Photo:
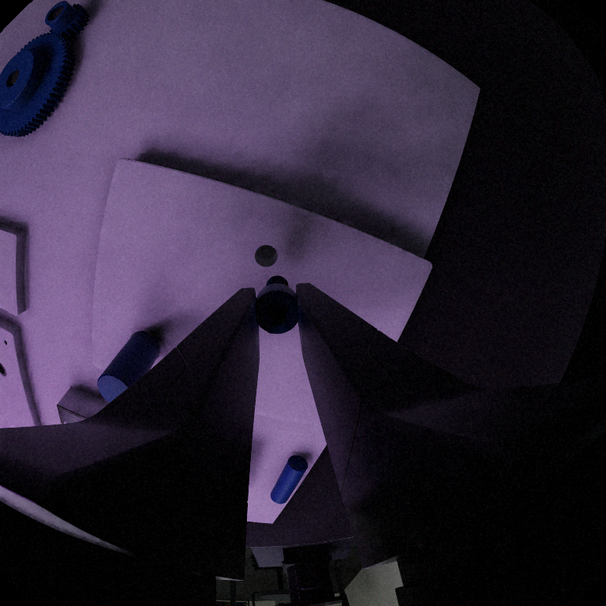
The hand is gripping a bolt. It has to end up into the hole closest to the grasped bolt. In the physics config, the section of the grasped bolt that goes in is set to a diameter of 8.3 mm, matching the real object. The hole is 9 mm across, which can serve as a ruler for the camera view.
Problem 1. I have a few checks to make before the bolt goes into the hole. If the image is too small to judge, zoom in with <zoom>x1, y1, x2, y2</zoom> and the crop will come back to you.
<zoom>210, 210, 330, 330</zoom>
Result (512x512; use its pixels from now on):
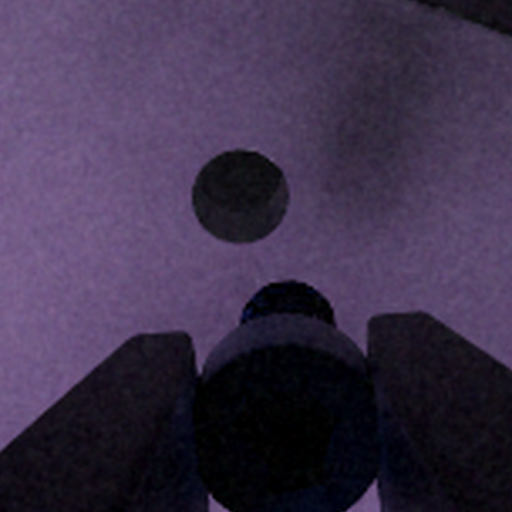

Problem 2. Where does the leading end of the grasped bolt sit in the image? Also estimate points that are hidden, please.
(288, 325)

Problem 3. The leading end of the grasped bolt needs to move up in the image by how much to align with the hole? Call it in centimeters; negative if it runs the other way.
0.89

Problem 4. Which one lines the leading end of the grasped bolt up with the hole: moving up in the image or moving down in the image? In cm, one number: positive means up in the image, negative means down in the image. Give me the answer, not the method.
0.89

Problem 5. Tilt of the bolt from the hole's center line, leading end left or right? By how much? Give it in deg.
3 degrees right

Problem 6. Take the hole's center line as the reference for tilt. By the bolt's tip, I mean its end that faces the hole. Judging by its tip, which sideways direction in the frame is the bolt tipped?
Right

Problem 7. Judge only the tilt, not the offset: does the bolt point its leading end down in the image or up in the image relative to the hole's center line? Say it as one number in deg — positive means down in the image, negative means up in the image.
3

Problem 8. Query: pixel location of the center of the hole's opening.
(240, 196)

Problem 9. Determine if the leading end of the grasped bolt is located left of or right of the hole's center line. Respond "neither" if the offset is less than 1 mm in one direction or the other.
right

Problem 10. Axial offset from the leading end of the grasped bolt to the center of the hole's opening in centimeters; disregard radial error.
Can't tell exactly from nearly end-on: roughly 0.40 to 1.60 cm. A look from the side would settle it.

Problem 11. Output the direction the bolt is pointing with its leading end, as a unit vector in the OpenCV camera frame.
[-0.07, -0.31, 0.95]

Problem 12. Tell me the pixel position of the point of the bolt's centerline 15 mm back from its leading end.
(285, 376)

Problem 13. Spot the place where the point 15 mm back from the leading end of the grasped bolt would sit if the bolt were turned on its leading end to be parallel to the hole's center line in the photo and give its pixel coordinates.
(297, 385)

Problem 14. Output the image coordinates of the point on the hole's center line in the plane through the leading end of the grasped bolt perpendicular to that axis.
(242, 227)

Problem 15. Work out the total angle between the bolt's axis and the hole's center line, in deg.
5
